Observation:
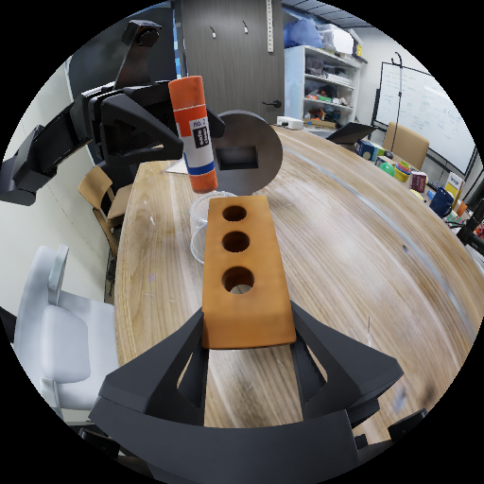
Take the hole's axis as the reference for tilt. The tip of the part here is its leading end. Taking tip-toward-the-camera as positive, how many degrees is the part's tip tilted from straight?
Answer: 4 degrees

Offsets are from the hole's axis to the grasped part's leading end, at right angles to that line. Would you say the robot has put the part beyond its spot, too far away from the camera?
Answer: Yes

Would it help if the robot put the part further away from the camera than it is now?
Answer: No
